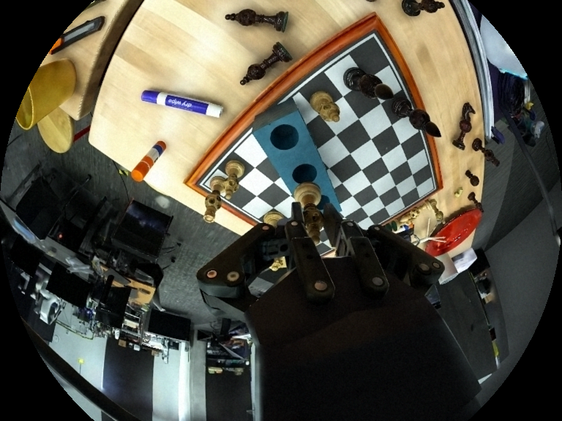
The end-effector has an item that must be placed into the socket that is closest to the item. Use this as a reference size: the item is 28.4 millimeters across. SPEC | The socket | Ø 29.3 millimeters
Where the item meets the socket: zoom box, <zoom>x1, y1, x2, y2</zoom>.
<zoom>250, 150, 390, 290</zoom>
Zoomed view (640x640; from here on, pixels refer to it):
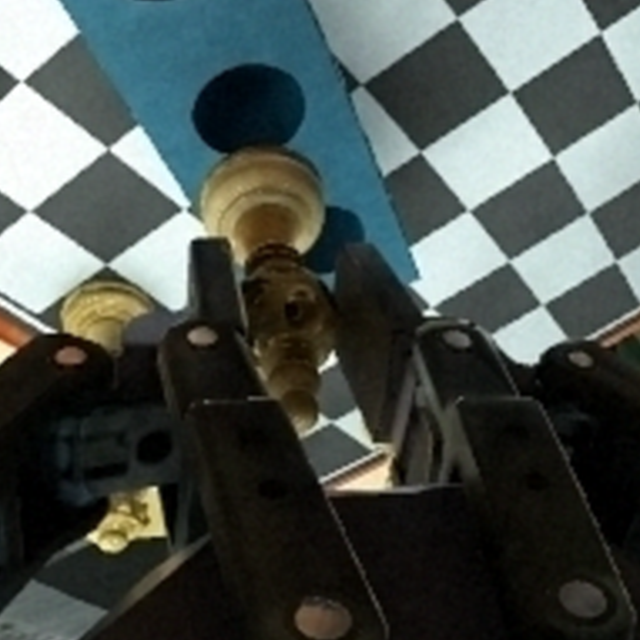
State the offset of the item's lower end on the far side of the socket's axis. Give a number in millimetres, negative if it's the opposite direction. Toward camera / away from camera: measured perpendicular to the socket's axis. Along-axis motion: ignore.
-2.4
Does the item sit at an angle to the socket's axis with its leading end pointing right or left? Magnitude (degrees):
Right, 1°
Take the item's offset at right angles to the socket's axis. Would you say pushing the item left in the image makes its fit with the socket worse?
Yes
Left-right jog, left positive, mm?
-1.9 mm
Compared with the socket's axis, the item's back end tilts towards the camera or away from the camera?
Towards
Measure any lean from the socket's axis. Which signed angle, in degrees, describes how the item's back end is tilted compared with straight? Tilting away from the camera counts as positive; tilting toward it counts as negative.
-8°
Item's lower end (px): [261, 197]
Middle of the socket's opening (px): [249, 112]
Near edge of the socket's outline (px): [238, 65]
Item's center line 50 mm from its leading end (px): [290, 351]
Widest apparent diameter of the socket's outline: 114 px
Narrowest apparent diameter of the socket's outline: 91 px
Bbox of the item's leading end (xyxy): [198, 142, 323, 247]
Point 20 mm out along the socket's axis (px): [261, 160]
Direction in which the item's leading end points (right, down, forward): [0.00, -0.63, 0.78]
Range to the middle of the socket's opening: 22.9 cm
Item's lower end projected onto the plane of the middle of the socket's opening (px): [240, 106]
